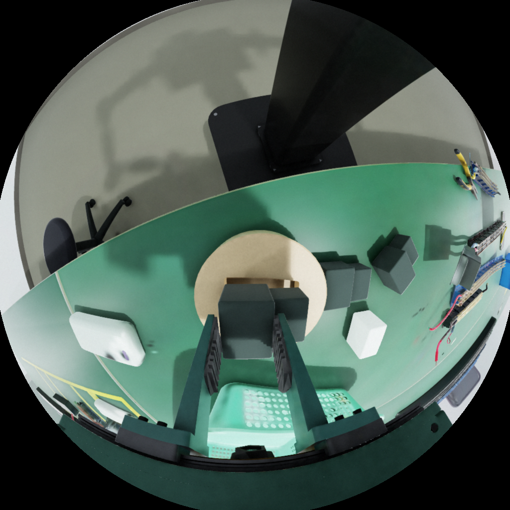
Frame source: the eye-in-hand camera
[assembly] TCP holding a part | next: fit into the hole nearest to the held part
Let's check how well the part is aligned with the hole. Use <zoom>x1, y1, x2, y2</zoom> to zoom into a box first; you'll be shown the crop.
<zoom>170, 250, 300, 380</zoom>
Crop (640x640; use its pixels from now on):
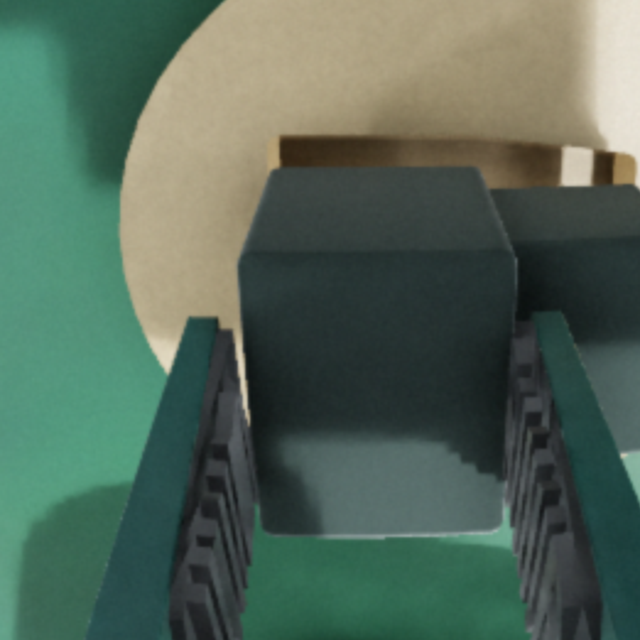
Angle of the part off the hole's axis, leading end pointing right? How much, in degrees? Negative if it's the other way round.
-2
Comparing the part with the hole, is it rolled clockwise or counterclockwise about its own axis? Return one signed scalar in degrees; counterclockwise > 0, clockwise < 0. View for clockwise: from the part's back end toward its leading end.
0
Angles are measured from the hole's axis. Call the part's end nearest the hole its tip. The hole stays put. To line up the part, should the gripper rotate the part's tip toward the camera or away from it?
Rotate the tip 4° toward the camera.
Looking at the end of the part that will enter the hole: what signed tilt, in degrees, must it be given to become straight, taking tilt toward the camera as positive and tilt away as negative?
4°
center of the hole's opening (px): (454, 262)
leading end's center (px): (456, 290)
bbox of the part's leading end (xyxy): [268, 163, 637, 405]
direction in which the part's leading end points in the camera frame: [-0.05, -0.14, 0.99]
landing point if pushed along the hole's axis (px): (451, 261)
